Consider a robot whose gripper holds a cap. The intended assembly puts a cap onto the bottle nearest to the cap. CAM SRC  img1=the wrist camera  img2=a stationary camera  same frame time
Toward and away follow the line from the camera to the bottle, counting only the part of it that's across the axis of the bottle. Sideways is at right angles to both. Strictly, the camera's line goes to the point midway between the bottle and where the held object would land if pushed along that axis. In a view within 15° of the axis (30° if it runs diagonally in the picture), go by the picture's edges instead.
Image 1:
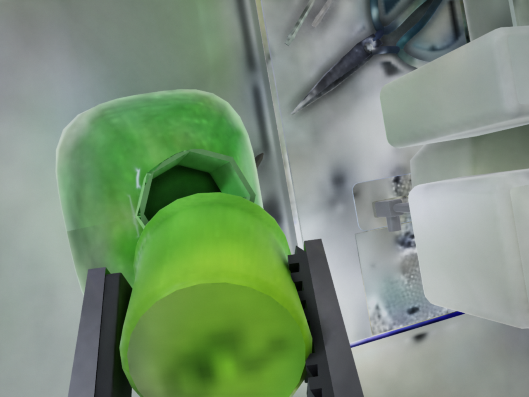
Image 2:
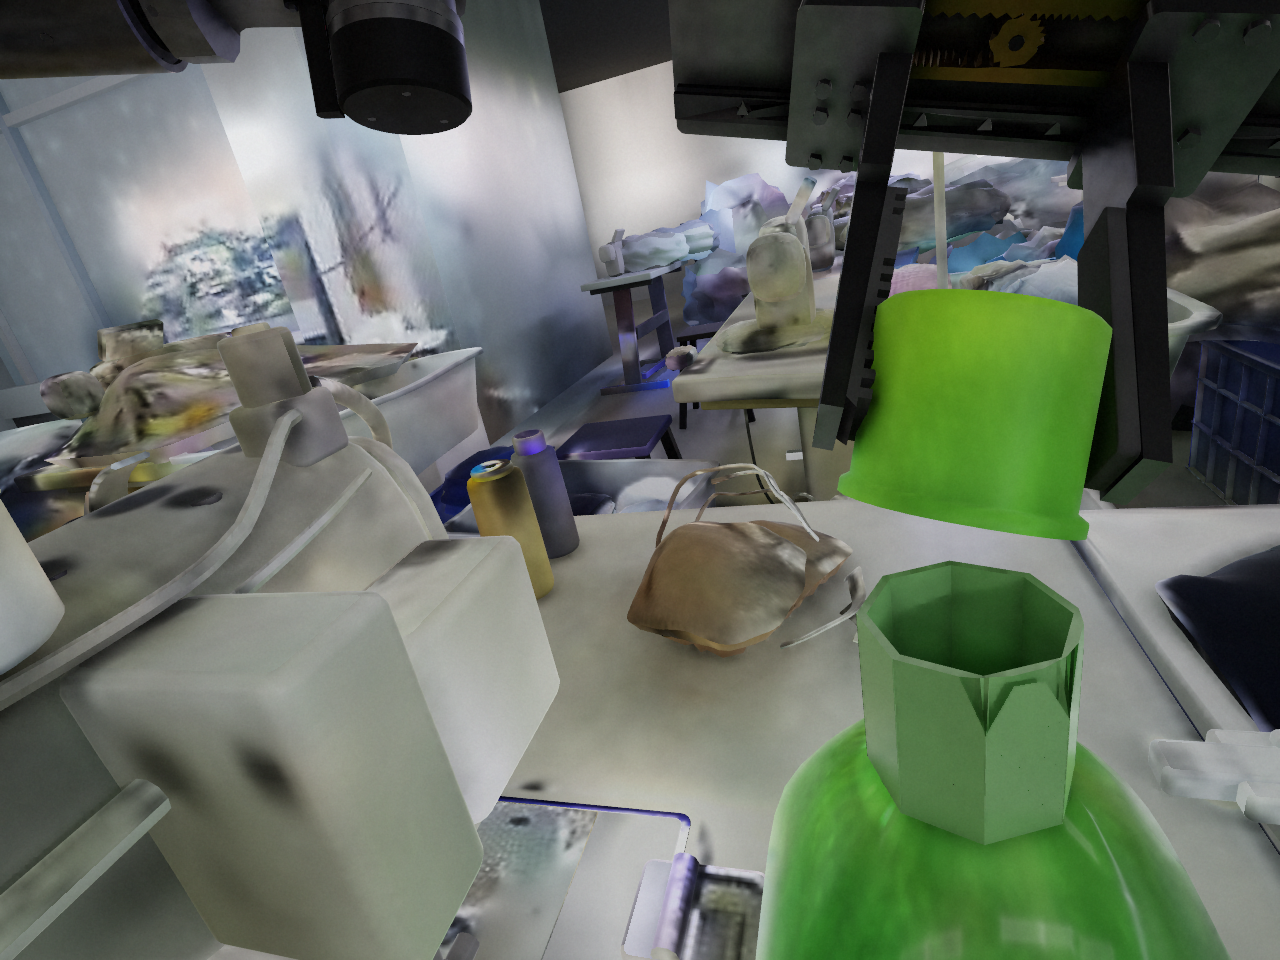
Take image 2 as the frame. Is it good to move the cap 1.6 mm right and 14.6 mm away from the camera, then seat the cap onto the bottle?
Not yet. That move goes the wrong way. Tilt the cap's tail end 14° left and 21° towards the camera, pivoting on its leading end. Shift the cap 1.6 mm right and 14.6 mm towards the camera. Then push it straight on.
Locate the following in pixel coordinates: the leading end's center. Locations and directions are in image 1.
[214, 264]
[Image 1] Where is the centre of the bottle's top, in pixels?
[199, 204]
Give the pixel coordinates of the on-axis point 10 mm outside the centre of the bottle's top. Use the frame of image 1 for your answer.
[206, 203]
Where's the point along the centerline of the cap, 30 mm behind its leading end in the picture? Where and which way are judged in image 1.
[207, 340]
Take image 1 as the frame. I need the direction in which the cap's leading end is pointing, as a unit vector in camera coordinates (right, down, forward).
[-0.06, -0.32, 0.95]
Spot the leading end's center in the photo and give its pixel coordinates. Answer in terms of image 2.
[951, 514]
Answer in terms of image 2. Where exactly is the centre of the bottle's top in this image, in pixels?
[964, 613]
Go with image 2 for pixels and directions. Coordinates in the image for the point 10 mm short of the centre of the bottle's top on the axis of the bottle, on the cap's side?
[963, 554]
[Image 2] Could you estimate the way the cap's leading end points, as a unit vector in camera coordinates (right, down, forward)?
[-0.18, 0.97, 0.13]
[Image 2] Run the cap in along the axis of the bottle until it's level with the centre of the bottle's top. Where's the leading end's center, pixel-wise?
[952, 562]
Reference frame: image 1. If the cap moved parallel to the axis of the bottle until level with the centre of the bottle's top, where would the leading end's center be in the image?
[207, 260]
